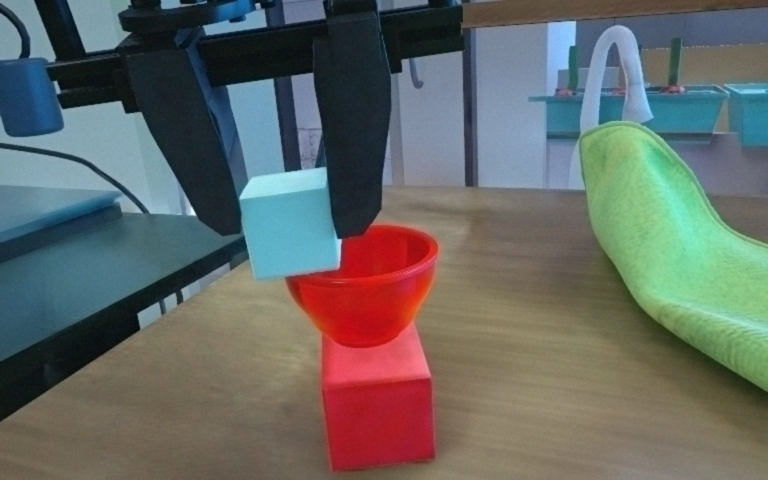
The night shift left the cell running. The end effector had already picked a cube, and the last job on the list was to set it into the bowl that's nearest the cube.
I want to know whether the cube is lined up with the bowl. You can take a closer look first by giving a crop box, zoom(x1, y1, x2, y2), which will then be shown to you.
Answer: zoom(60, 0, 500, 440)
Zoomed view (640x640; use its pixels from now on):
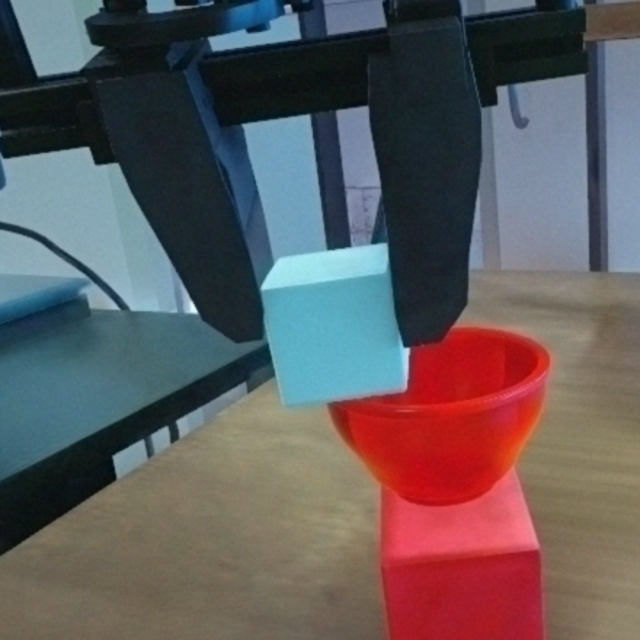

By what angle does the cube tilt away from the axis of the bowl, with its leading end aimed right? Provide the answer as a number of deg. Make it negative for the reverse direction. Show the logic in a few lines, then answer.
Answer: Leading end at (350, 377)
20 mm back along its center line: (331, 279)
If it were straight, that would be at (338, 278)
The difference has a component of 6.6 px left
At about 5.39 px/mm, that's 6.6 / 5.39 = 1.2 mm
Its upper end leans asin(1.2 / 20) = 3° that way, so its leading end points right
So: 3

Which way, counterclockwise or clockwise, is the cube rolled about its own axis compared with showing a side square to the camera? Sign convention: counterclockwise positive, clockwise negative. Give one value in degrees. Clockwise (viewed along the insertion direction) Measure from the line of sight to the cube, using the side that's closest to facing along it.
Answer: -9

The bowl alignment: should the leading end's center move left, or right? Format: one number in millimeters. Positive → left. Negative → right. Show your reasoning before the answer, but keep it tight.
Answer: Leading end at (350, 377), bowl at (434, 363)
Gap along the axis ≈ 0.9 mm
Pushed straight in, it lands at (351, 382)
Its miss has a component of 84.6 px left
Scale that way ≈ 5.03 px/mm
Offset = 84.6 / 5.03 = 16.8 mm
So: -16.8

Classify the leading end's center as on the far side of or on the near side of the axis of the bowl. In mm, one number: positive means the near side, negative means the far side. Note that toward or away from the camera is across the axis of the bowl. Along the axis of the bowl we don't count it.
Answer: 5.8

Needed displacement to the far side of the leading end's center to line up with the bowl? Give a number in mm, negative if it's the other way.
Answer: 5.8

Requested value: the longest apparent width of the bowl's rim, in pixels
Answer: 209

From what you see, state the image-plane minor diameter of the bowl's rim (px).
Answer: 73

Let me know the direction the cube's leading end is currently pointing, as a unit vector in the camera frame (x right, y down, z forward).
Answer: [0.13, 0.93, 0.34]
